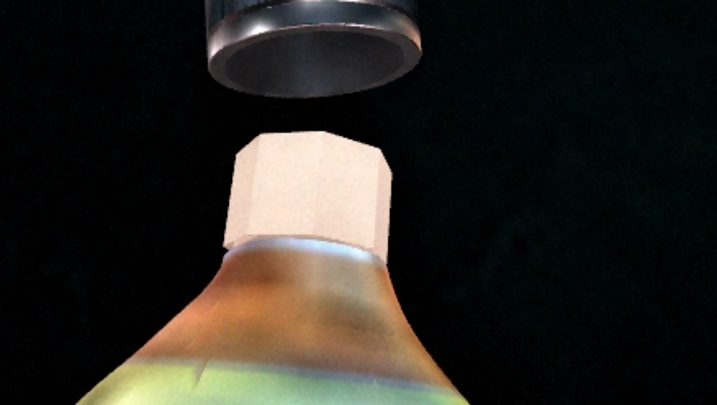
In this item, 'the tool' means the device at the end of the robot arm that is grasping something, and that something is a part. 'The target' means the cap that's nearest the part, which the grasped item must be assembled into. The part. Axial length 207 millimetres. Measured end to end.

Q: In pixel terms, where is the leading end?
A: [314, 162]
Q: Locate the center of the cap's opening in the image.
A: [314, 66]
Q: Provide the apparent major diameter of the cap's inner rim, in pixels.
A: 182
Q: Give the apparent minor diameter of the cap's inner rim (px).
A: 60
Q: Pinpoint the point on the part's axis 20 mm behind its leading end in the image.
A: [302, 285]
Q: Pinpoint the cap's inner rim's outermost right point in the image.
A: [405, 60]
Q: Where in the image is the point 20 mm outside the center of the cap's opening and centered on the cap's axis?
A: [323, 202]
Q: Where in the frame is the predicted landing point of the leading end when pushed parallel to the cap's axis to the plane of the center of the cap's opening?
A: [310, 88]
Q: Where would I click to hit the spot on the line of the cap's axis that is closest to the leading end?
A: [320, 149]
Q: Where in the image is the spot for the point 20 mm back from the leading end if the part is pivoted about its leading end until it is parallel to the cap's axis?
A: [322, 288]
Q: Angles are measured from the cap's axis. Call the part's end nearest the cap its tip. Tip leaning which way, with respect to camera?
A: Away from the camera.
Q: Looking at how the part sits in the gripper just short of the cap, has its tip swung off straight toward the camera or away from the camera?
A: Its tip has swung 11.7° away from the camera.
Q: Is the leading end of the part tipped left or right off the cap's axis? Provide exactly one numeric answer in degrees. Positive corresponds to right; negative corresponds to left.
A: 8.7
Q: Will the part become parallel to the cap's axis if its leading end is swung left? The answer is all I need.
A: Yes
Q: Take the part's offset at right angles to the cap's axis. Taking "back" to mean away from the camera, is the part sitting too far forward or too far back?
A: too far back
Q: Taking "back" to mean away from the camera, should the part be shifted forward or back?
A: forward
